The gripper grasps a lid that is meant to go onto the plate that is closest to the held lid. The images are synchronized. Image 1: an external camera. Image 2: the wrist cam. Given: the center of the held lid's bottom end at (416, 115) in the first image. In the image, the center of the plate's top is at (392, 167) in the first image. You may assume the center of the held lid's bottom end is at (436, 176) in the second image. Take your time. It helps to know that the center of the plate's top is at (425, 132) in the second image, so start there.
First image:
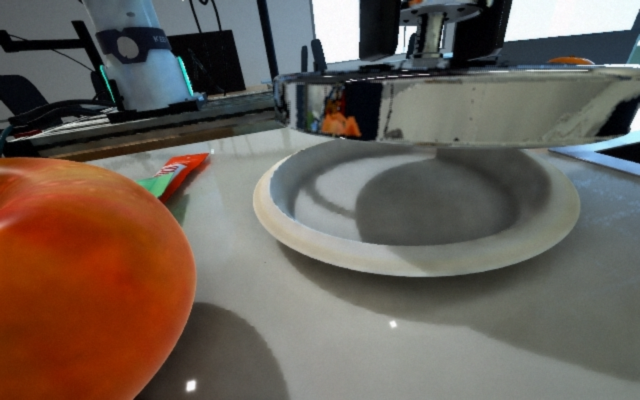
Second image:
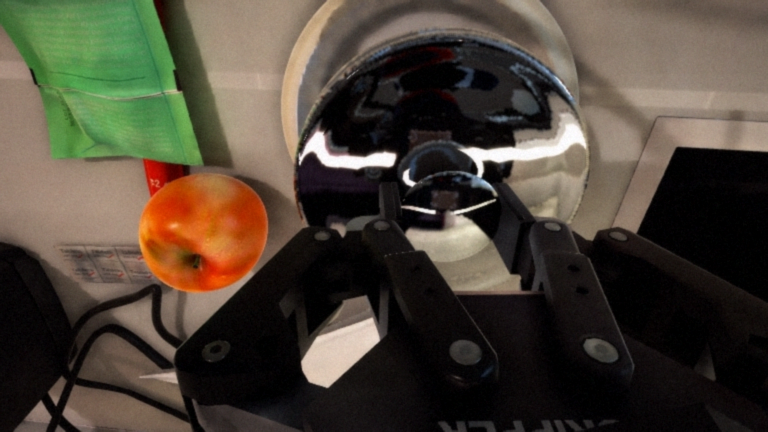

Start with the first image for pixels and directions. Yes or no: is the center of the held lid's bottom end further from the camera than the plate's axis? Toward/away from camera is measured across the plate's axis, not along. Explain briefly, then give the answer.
The first image: leading end at (416, 115), plate at (392, 167)
The second image: leading end at (436, 176), plate at (425, 132)
Let g be the gap along the axis, d the offset away from the first image's camera, and s the offset to the right in the first image
s ≈ 10.2 mm
In the first image it looks 23.5 mm out along the axis: 0.92 g + 0.4 d - 0.02 s = 23.5
In the second image it looks 20.3 mm out along the axis: 0.37 g - 0.77 d + 0.52 s = 20.3
Solving: g = 28.3 mm, d = -5.9 mm
=> No
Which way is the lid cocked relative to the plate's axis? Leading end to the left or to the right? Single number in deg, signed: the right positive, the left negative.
-4
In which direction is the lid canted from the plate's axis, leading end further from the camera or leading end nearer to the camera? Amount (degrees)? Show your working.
If it were straight, the lid would be seen about 77° from end-on
It's seen about 83° from end-on
Its tail end leans 83 - 77 = 6° further from the camera, so its leading end points nearer to the camera
=> Nearer, 6°
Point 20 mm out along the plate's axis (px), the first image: (394, 131)
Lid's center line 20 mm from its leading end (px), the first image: (423, 66)
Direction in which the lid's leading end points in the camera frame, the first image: [0.02, 0.90, 0.44]
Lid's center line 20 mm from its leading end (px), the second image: (442, 196)
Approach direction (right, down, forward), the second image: [0.09, -0.55, 0.83]
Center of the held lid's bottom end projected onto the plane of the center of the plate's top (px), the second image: (435, 151)
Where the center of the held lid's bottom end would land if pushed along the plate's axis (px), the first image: (412, 172)
